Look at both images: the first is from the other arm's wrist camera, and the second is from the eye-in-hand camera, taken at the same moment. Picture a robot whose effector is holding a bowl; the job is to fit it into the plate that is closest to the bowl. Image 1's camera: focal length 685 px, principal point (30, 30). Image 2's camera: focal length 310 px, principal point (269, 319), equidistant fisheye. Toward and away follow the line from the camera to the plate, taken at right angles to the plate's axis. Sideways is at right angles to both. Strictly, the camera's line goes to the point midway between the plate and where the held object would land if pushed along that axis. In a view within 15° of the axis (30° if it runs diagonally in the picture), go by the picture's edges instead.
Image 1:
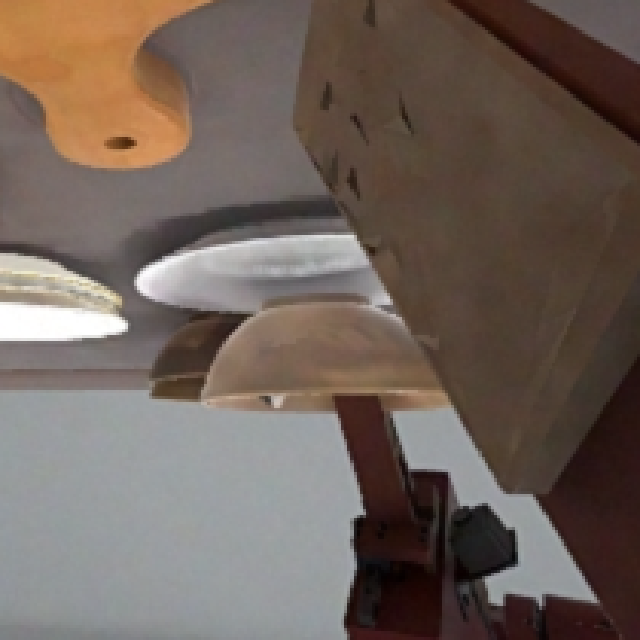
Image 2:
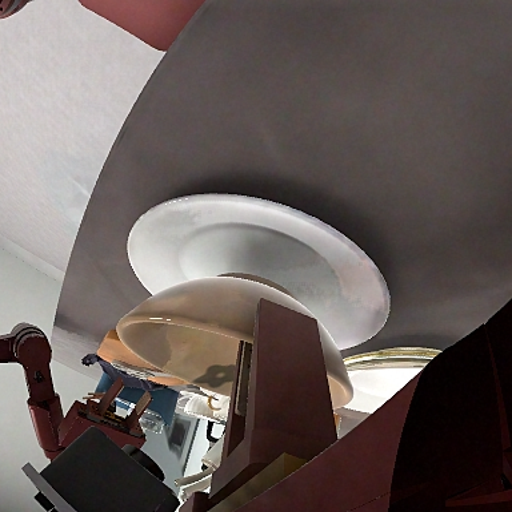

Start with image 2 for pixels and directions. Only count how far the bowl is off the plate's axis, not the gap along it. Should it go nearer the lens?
No
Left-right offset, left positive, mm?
-2 mm
